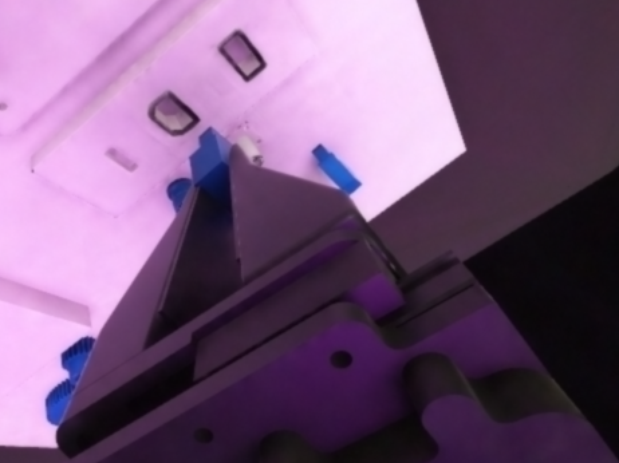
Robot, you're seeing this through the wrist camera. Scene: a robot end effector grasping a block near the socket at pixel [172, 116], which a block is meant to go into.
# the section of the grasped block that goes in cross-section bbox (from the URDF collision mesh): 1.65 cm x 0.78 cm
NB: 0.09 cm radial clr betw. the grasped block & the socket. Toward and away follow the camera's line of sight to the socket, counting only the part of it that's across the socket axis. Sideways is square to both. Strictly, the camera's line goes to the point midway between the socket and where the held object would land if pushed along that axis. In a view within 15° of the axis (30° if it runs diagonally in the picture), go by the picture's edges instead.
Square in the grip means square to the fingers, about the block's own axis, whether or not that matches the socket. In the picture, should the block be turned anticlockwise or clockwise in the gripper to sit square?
clockwise

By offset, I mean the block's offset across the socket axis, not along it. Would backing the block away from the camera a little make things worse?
No

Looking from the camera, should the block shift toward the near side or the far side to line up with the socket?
Far side

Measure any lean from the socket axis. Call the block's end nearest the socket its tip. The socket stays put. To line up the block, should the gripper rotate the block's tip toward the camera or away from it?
Rotate the tip 12.4° toward the camera.

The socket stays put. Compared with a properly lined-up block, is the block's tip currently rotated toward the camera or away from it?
The tip is rotated 12.4° away from the camera.

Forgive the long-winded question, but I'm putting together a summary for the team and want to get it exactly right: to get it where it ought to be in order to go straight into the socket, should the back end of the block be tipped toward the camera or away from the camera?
Away

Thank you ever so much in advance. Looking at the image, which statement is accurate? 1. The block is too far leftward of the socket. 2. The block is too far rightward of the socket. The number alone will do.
2

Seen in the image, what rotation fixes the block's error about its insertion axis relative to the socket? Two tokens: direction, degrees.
clockwise 5.9

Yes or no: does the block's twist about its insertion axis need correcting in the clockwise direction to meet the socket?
Yes

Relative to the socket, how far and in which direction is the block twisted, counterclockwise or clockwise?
It's twisted 5.9° counterclockwise.

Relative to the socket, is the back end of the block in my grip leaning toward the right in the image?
No
